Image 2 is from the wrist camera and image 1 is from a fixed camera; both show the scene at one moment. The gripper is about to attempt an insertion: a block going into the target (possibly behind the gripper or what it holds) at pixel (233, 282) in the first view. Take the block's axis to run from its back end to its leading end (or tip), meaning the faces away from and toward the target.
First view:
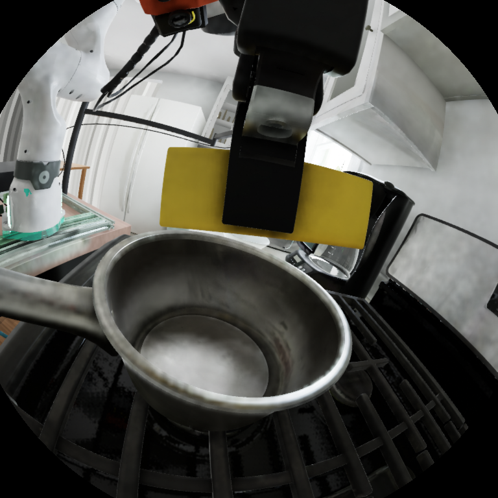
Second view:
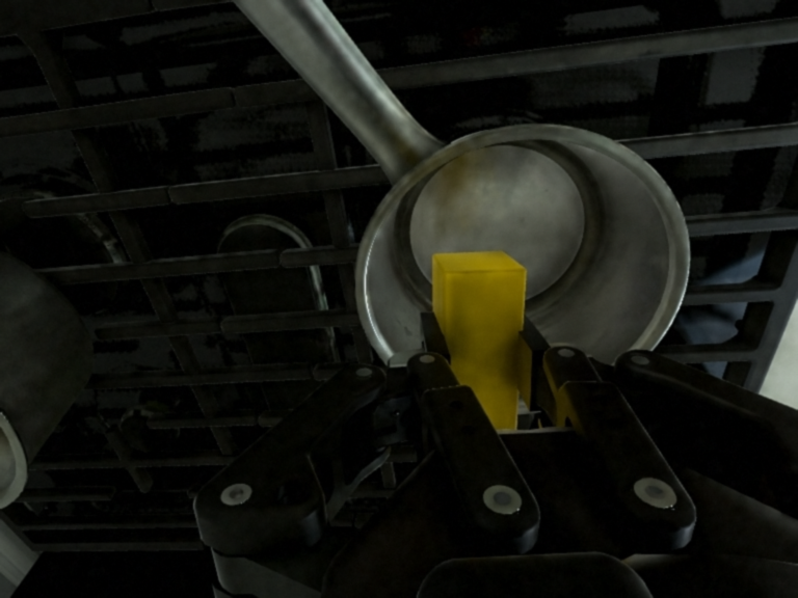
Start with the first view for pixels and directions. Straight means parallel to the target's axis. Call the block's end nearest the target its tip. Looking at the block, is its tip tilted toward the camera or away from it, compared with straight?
toward
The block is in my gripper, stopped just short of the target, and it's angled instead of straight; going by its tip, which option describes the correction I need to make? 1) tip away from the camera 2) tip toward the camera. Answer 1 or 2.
1
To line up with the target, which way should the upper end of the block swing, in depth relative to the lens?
Toward the lens
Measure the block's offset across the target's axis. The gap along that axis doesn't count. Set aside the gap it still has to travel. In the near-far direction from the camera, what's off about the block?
It's too near the camera.
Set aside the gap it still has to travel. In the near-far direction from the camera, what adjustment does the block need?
Move it farther from the camera.
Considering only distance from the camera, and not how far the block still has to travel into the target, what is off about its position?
It is too close to the camera
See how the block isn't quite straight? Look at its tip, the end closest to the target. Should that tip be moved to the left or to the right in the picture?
Left
